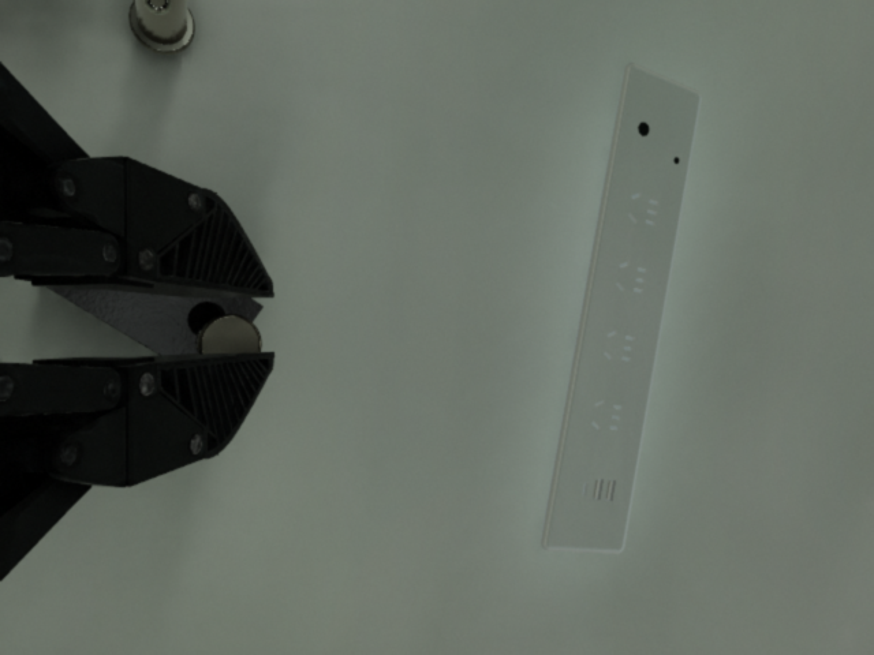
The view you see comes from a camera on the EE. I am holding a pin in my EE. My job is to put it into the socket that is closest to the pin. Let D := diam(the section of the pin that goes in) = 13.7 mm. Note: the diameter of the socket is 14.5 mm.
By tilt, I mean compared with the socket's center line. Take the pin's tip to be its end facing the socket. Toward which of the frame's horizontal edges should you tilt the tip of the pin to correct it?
Toward the top edge
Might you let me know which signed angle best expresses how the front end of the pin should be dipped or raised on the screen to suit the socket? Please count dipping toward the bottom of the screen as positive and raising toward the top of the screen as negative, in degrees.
-3°
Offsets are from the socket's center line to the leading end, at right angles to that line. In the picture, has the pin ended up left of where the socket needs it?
No
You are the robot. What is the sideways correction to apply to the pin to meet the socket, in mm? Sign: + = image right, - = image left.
-2.1 mm
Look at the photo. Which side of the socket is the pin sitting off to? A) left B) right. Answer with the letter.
B
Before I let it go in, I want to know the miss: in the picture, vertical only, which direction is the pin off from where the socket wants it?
Down
